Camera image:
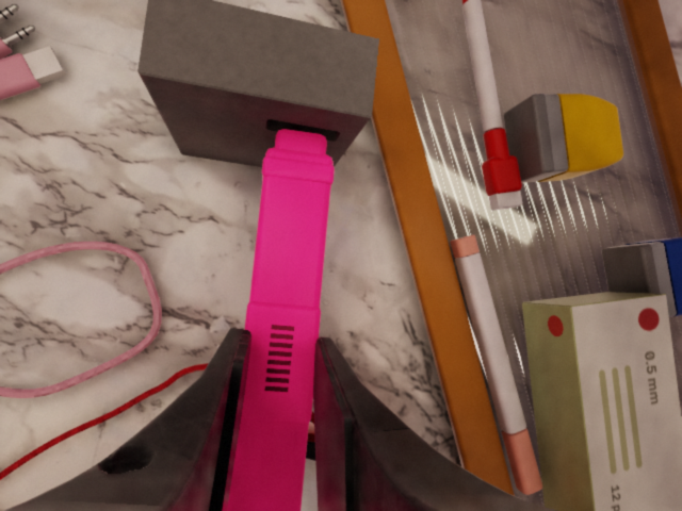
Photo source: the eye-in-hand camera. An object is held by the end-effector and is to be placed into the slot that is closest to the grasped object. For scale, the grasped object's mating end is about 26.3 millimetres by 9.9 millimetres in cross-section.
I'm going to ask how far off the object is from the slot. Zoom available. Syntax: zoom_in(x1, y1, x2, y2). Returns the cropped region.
zoom_in(170, 60, 470, 360)
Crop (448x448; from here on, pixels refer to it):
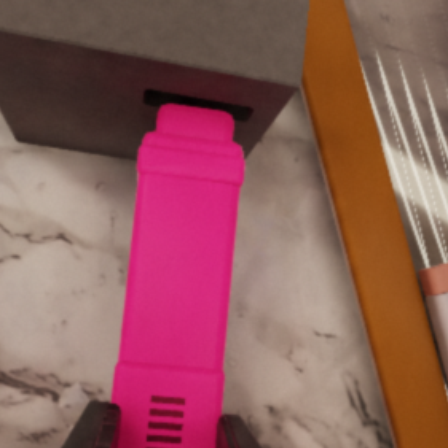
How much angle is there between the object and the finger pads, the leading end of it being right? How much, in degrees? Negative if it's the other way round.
1
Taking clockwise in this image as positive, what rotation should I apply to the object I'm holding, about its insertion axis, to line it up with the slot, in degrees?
+4°
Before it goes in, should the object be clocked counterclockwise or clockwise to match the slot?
clockwise
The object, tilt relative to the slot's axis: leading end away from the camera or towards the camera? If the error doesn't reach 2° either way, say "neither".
neither
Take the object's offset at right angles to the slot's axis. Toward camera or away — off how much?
1.8 mm away from the camera.
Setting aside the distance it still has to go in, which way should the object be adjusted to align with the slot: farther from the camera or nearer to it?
Nearer
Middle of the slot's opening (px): [198, 106]
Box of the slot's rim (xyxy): [142, 88, 255, 122]
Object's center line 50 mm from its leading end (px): [177, 303]
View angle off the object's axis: 69°
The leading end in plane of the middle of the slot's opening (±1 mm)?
Yes
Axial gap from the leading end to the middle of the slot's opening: 0.1 mm
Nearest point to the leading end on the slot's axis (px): [198, 106]
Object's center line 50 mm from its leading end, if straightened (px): [175, 303]
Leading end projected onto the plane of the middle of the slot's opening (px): [197, 108]
